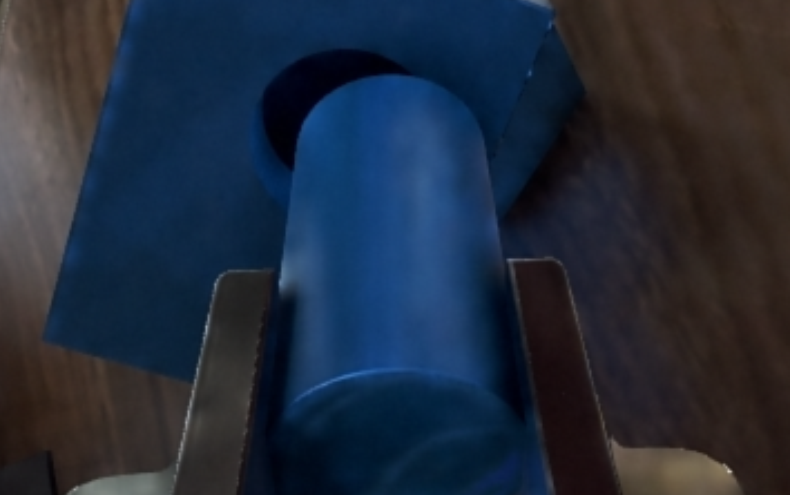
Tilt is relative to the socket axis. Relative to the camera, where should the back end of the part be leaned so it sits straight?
Toward the camera
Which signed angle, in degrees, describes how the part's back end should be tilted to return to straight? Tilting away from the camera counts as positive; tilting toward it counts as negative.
-14°
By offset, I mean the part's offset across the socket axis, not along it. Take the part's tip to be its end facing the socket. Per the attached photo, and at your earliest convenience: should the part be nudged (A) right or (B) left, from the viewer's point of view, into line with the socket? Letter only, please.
B
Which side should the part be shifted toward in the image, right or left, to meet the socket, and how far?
Left, 7.0 mm
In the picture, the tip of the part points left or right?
left
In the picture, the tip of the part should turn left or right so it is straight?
right
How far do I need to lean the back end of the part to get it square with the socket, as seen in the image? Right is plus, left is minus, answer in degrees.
-2°
